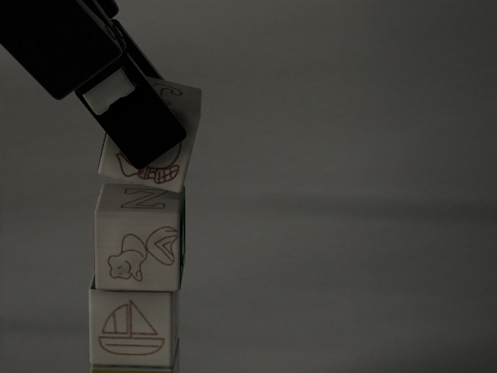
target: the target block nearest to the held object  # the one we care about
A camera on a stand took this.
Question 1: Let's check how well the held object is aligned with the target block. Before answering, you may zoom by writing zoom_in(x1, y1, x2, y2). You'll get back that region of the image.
zoom_in(70, 60, 260, 250)
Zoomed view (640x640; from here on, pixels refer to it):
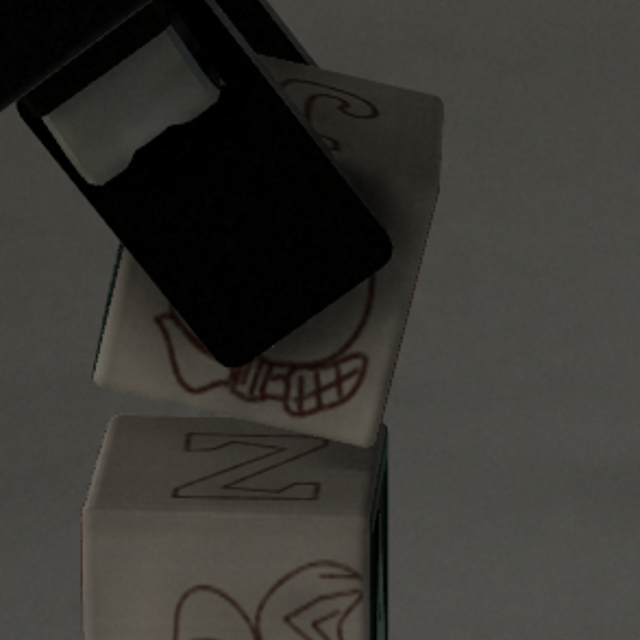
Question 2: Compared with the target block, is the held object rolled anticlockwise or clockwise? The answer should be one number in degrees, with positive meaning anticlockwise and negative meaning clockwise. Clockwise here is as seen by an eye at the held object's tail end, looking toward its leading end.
2
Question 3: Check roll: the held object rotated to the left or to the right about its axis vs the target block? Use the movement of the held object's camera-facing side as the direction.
Right
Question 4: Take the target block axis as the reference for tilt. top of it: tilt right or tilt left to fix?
left
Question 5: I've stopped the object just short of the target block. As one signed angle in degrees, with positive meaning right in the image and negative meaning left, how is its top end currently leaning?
13°
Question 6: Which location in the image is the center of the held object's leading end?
(238, 371)
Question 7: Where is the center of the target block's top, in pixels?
(236, 463)
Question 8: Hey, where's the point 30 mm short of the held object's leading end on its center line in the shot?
(302, 106)
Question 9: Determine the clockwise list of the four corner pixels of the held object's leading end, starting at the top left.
(107, 292), (382, 355), (374, 453), (89, 388)
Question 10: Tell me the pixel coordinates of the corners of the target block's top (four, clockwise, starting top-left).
(107, 410), (389, 416), (371, 518), (78, 511)
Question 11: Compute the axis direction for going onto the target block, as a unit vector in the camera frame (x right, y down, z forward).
[-0.01, 0.94, 0.35]
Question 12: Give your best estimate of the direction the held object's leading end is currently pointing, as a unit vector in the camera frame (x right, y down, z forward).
[-0.24, 0.91, 0.33]
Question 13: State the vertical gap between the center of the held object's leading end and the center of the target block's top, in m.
0.010 m
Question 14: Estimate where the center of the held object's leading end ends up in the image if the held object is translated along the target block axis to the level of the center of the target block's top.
(239, 464)
